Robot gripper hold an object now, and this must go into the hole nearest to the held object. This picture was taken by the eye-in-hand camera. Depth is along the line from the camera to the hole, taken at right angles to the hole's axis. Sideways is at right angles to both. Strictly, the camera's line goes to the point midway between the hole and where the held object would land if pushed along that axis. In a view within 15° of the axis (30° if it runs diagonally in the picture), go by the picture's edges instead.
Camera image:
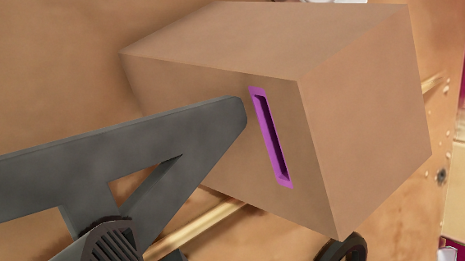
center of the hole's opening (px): [271, 138]
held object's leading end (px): [239, 108]
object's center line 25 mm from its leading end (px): [158, 165]
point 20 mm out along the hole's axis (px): [207, 186]
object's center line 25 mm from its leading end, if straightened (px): [153, 166]
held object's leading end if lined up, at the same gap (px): [263, 144]
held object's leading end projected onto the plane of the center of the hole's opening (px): [247, 103]
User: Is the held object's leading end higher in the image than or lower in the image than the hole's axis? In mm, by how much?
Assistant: 9.8 mm higher
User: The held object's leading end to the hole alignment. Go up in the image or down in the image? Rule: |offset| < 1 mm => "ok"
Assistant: down
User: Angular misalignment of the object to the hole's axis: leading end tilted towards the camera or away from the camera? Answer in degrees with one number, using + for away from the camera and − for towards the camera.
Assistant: 5
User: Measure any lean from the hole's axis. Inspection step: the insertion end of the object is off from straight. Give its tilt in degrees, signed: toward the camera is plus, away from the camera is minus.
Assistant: -5°
